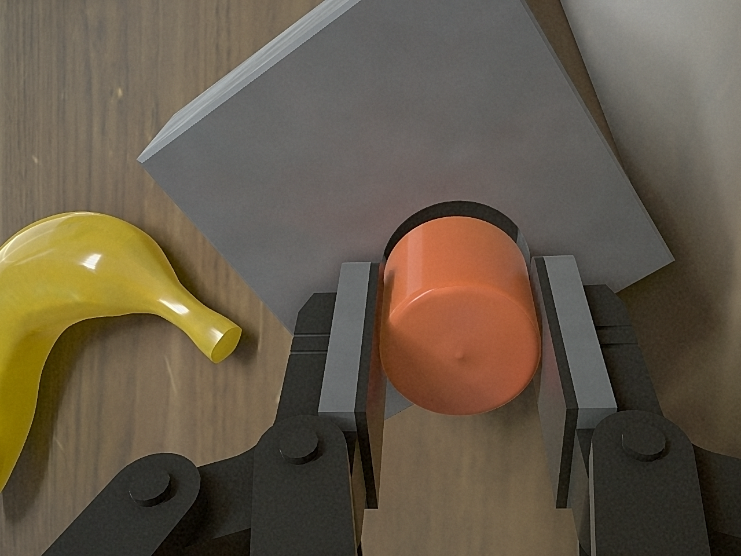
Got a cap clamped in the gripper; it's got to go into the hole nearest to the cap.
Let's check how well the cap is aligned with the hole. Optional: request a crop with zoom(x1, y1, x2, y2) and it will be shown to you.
zoom(340, 150, 580, 390)
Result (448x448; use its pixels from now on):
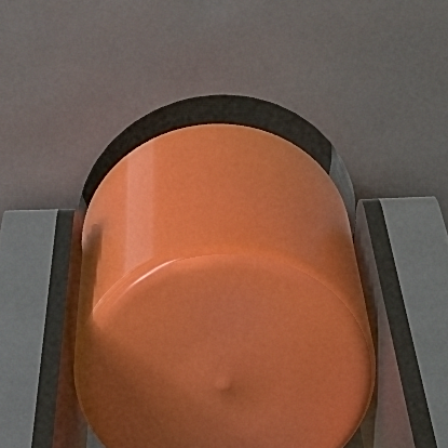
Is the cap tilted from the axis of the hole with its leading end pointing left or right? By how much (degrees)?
3° right
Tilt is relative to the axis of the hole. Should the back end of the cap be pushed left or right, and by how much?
Right, 3°
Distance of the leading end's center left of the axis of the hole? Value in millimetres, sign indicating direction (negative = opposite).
+1
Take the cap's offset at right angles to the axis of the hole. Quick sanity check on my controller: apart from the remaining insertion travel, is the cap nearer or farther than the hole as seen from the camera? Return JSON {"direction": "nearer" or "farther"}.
{"direction": "farther"}
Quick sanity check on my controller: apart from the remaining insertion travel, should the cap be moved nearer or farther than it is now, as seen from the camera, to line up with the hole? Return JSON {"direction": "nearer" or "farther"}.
{"direction": "nearer"}
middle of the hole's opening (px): [216, 223]
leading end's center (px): [215, 245]
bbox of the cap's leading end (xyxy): [82, 122, 349, 356]
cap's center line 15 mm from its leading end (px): [220, 323]
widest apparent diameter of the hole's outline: 279 px
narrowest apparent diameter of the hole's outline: 244 px
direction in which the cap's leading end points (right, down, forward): [0.07, -0.48, 0.88]
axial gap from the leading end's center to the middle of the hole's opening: 1 mm
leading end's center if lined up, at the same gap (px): [217, 229]
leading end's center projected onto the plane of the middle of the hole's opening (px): [213, 239]
